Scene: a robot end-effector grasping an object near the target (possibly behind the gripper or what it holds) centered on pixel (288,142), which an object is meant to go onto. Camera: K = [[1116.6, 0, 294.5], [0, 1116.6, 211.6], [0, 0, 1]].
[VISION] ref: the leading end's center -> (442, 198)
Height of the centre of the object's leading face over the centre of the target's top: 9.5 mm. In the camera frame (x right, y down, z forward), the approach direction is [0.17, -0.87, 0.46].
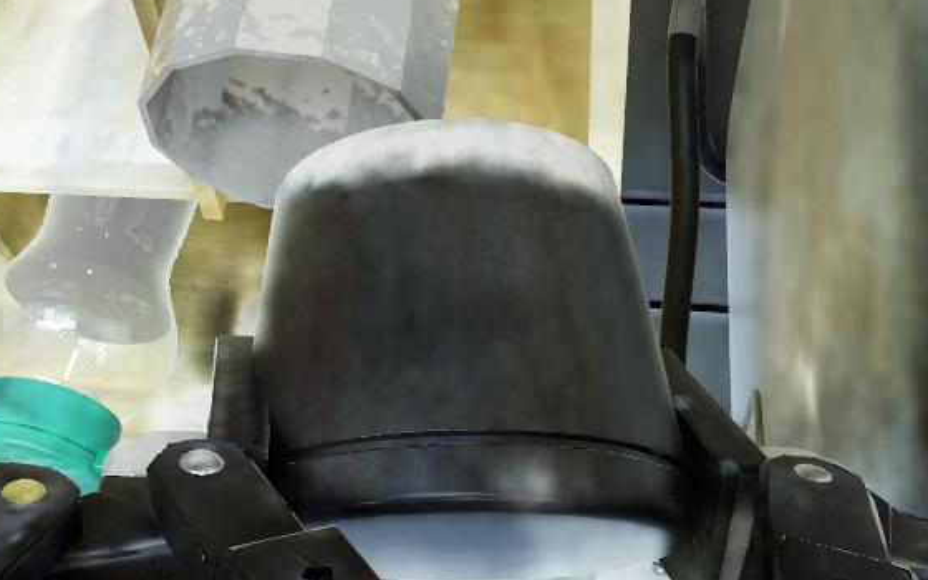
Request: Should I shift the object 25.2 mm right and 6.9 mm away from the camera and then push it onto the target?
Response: Not yet. That move goes the wrong way. Swing the object's rear end 8.7° left and 2.4° toward the camera, pivoting on its leading end. Shift the object 25.2 mm left and 6.9 mm away from the camera. Then slide it straight on.
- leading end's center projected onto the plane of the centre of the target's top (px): (449, 145)
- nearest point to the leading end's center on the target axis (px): (277, 193)
